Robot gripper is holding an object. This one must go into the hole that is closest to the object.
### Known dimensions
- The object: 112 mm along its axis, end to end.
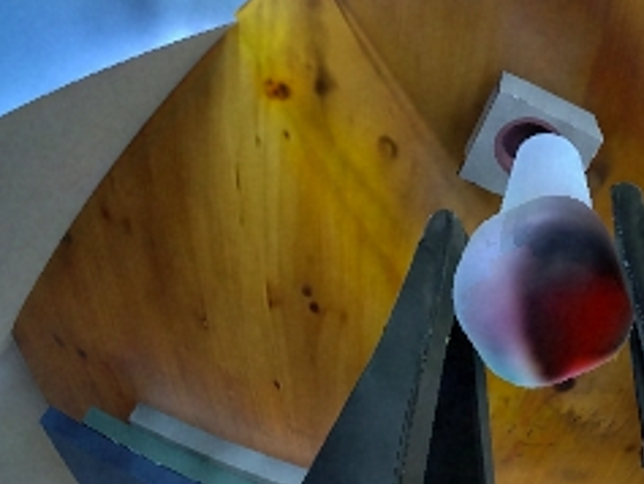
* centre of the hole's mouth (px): [529, 150]
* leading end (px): [548, 165]
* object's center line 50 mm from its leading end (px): [549, 209]
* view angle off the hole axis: 22°
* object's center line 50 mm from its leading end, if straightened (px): [555, 237]
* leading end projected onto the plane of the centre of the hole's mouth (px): [545, 133]
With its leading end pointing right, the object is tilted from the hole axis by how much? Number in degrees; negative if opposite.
1
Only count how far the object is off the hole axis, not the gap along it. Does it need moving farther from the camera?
Yes.
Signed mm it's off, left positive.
-7.2 mm
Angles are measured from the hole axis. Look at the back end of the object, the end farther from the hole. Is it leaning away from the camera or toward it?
Toward it
